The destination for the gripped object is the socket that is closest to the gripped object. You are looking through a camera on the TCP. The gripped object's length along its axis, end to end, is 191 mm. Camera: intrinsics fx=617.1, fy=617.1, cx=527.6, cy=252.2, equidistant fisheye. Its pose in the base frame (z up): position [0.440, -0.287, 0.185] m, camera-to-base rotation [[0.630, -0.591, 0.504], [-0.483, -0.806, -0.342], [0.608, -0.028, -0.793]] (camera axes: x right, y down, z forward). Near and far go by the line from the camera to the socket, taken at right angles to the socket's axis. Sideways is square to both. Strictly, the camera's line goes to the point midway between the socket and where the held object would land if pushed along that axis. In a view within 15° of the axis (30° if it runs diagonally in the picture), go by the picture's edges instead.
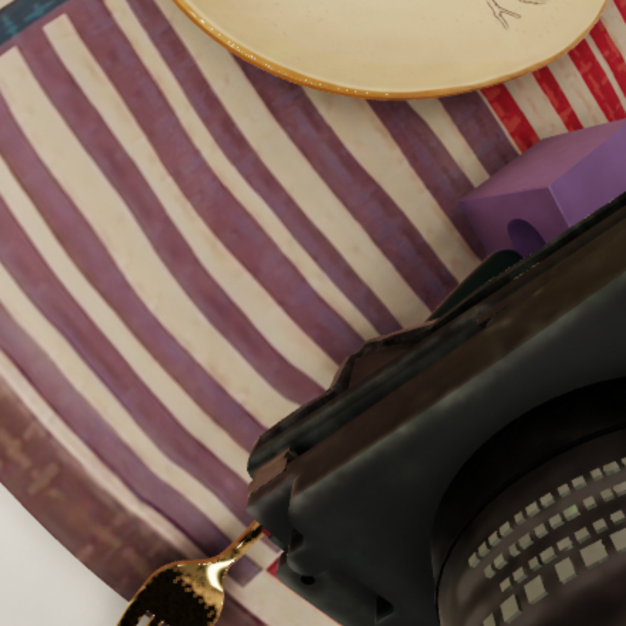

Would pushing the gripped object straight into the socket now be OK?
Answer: No. Tilt the gripped object's rear end 5 deg up in the image and 3 deg closer to the camera, pivoting on its leading end. Shift the gripped object 7 mm closer to the camera. Then push it straight in.
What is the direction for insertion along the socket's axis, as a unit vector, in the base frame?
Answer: [1.00, -0.03, 0.00]
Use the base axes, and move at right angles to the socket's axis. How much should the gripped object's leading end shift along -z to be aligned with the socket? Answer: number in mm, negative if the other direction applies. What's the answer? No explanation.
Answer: -6
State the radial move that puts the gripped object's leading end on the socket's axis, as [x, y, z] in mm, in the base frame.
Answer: [0.1, 2.7, 6.1]
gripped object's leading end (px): (519, 256)
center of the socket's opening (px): (530, 246)
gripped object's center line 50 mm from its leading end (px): (415, 365)
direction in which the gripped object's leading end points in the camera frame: [0.61, -0.64, 0.46]
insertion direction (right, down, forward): [0.65, -0.56, 0.52]
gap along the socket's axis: 2 mm
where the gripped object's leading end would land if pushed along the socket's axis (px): (523, 254)
